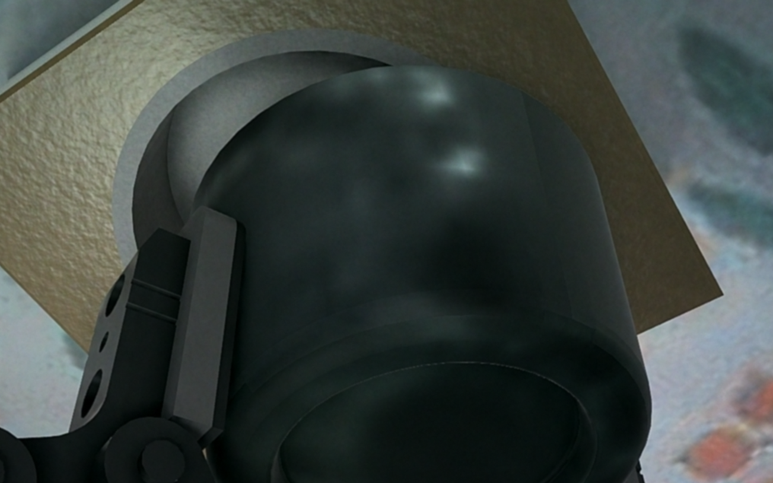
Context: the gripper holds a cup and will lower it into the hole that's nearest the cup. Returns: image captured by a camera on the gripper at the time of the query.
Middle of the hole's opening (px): x=323, y=237
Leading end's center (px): x=397, y=247
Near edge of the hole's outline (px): x=339, y=52
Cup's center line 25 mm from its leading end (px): x=414, y=345
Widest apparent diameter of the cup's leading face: 415 px
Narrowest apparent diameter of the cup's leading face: 314 px
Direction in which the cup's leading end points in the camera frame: [-0.10, -0.65, 0.75]
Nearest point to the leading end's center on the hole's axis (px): x=316, y=271
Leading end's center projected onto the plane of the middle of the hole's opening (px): x=398, y=214
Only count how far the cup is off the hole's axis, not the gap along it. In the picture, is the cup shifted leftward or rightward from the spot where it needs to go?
It's shifted rightward.
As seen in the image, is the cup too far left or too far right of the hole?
Too far right
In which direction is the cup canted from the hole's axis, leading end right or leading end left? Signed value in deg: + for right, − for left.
-9
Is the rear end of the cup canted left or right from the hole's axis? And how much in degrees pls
9 degrees right
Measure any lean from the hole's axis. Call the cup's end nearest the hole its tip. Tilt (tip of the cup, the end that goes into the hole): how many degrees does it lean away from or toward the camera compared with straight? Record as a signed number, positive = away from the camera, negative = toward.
-10°
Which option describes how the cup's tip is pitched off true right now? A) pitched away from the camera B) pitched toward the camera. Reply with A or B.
B
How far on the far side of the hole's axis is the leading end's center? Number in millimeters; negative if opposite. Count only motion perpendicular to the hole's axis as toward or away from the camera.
-7.3
